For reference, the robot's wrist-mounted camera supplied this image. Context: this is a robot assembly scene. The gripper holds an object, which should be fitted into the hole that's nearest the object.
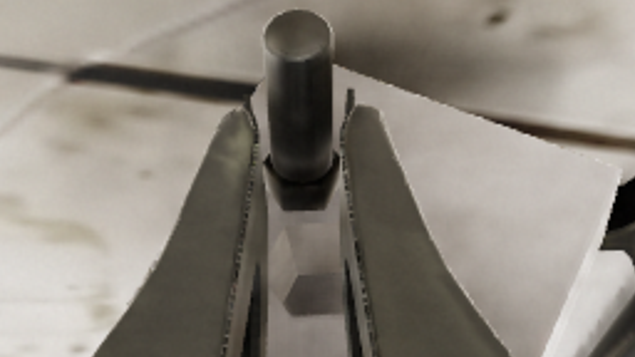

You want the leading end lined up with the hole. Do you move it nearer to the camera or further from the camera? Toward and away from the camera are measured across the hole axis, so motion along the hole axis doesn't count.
Nearer
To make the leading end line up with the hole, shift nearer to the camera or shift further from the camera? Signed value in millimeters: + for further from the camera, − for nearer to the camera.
-6.1
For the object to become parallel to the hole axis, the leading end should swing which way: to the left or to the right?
Right
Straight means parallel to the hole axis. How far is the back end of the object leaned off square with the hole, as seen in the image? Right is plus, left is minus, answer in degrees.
6.0°
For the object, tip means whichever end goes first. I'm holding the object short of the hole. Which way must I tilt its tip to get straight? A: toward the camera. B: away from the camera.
B
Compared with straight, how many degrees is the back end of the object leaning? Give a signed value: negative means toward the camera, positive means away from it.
+6.1°
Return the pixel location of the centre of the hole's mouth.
(317,268)
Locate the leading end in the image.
(303,185)
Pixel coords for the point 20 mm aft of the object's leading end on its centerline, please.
(299,94)
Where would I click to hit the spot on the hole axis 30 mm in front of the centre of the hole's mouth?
(295,171)
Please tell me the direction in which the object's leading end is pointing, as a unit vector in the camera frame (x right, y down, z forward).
[0.04, 0.59, 0.81]
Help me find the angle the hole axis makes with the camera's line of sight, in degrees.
24.4
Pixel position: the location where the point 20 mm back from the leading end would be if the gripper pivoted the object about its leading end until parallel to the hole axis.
(286,110)
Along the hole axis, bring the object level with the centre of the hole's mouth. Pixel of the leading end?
(313,231)
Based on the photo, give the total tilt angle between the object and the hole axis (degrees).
8.5
